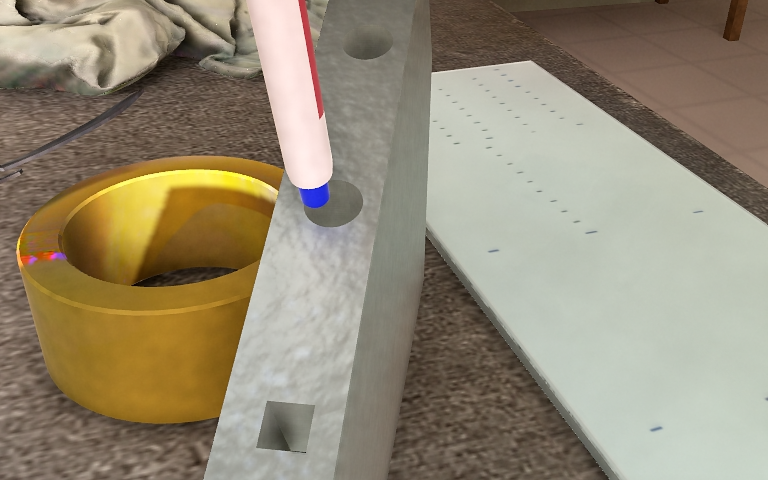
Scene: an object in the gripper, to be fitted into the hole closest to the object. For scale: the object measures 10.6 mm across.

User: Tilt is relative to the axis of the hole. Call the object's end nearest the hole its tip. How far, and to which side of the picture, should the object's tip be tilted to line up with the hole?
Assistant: 2° to the right
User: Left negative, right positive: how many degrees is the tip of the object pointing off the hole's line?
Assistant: -2°
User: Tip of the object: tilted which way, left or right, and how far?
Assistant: 2° to the left
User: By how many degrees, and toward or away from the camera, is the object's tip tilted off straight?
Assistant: 5 degrees, toward the camera.
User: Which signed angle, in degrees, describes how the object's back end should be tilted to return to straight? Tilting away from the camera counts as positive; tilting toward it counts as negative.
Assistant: -5°
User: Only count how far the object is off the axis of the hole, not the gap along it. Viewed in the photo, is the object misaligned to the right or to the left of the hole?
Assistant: Left
